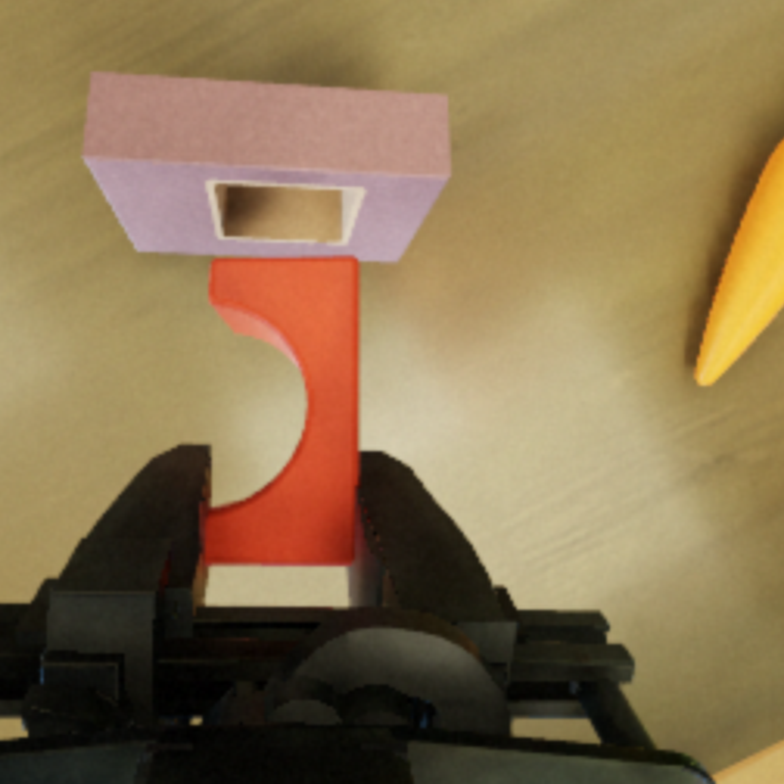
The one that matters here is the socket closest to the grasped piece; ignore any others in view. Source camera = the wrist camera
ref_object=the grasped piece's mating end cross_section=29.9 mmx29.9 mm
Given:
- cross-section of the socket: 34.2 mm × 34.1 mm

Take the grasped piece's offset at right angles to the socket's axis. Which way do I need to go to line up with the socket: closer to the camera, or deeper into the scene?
Deeper into the scene.
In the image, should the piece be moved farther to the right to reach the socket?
No
